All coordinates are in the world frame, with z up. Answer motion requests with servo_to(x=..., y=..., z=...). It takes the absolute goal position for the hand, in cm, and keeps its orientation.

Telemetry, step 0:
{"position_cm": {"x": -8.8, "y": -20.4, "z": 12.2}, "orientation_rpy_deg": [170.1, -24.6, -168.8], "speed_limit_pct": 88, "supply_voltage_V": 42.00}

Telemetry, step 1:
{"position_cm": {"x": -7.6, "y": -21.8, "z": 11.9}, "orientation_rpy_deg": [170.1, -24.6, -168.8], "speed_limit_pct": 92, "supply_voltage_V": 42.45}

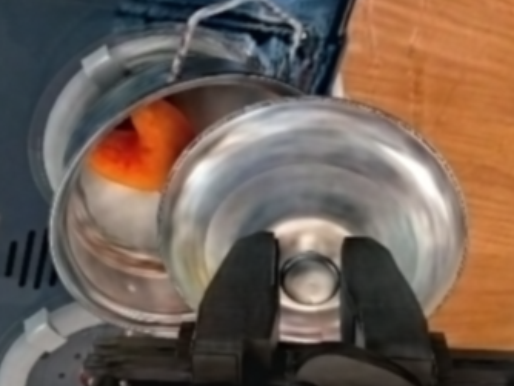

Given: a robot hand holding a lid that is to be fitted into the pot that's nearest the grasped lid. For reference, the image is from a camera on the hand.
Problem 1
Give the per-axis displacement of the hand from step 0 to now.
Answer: {"x": 1.2, "y": -1.4, "z": -0.3}
